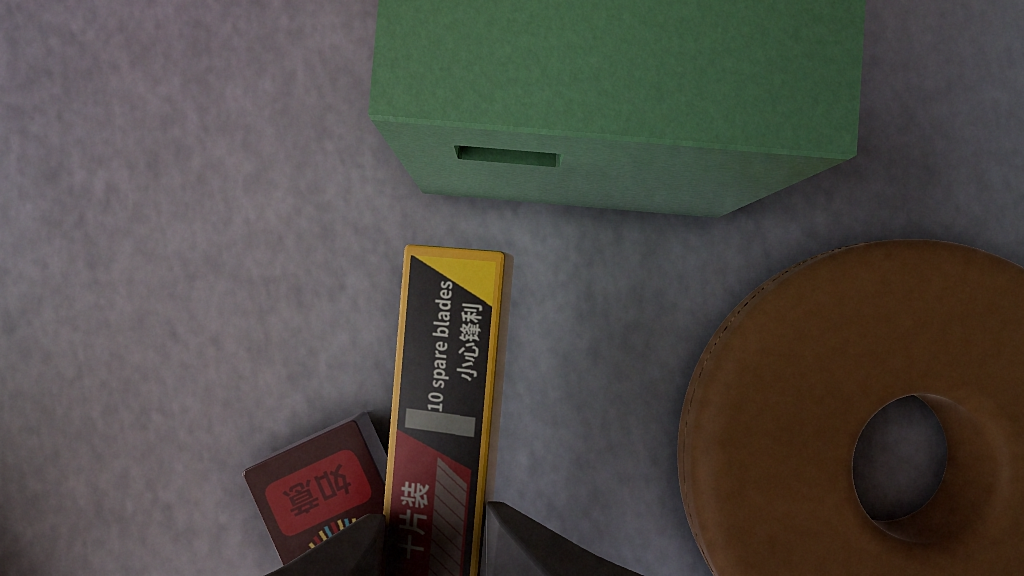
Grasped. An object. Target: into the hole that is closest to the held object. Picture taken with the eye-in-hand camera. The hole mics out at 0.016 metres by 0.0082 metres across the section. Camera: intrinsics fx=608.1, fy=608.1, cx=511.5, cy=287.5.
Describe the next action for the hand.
Swing the object's rear end 3.5 deg closer to the camera, pivoting on its leading end. Twist it 11.2 deg clockwise, as seen from its rear end. Move the object 6 mm right. Then guide it straight in.
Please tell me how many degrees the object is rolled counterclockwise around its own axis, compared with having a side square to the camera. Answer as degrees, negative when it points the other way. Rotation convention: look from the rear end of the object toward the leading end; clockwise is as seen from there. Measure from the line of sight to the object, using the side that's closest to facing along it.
15.9
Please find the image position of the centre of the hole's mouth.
(508, 156)
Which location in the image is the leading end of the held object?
(460, 248)
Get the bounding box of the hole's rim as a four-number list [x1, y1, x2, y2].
[453, 144, 564, 167]
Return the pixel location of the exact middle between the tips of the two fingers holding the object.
(431, 548)
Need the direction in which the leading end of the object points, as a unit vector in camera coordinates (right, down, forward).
[0.08, -1.00, -0.02]
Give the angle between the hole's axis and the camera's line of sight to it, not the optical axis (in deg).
75.6
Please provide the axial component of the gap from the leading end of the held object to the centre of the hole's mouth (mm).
15
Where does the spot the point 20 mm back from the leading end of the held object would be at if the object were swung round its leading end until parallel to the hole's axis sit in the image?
(449, 383)
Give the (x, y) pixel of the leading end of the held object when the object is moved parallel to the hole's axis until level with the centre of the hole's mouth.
(468, 152)
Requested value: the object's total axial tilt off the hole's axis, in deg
3.5
